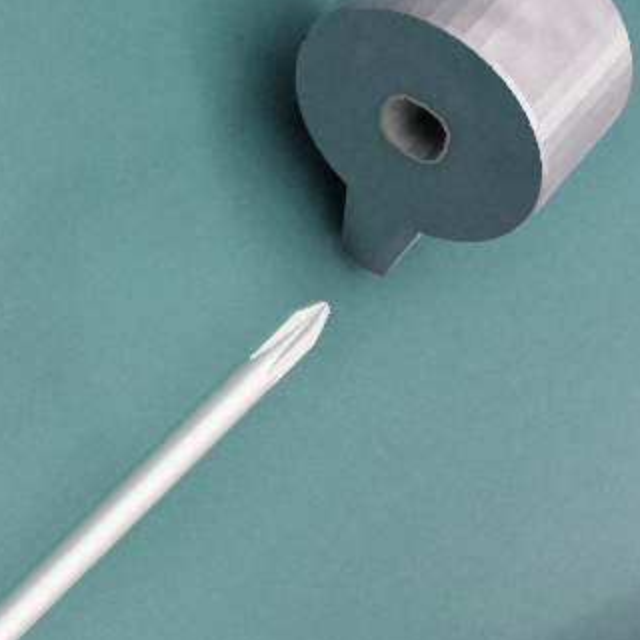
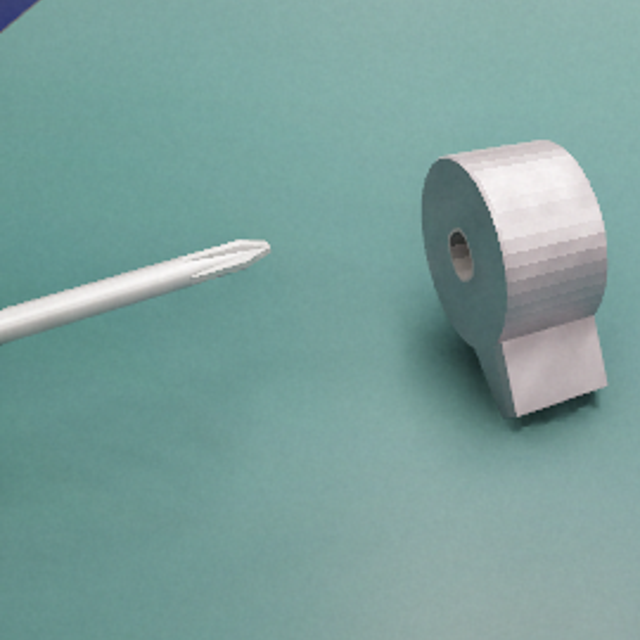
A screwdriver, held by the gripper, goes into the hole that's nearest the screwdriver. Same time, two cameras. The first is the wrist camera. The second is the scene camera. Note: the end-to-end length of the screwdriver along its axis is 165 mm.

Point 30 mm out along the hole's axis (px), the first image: (260, 297)
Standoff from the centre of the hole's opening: 30 mm
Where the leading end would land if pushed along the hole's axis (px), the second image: (465, 208)
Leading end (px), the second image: (269, 246)
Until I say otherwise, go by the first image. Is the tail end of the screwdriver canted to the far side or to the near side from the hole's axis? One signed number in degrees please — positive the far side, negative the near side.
6
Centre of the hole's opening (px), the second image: (460, 255)
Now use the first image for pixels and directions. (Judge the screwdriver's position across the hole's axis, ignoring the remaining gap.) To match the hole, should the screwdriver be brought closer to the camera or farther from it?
Farther
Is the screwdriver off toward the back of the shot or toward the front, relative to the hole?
Toward the front
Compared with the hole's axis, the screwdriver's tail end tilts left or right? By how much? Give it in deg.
Left, 3°
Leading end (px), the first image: (324, 305)
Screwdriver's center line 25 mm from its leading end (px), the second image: (71, 306)
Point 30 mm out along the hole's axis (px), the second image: (275, 297)
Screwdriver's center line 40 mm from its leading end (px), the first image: (65, 562)
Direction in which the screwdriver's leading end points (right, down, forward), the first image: [0.70, -0.68, 0.23]
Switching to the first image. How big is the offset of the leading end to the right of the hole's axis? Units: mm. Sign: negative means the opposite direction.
6
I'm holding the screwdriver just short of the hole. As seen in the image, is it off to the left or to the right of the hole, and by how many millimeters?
To the right, 6 mm
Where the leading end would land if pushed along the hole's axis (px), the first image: (483, 128)
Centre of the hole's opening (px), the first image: (414, 129)
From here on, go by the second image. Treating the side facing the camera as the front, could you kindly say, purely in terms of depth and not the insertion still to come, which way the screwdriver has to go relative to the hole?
Toward the back
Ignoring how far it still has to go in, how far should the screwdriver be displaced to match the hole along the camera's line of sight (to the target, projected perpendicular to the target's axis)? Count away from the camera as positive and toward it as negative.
+6 mm
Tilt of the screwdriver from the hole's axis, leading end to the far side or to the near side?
Near side
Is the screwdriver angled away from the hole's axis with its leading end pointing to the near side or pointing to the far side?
Near side
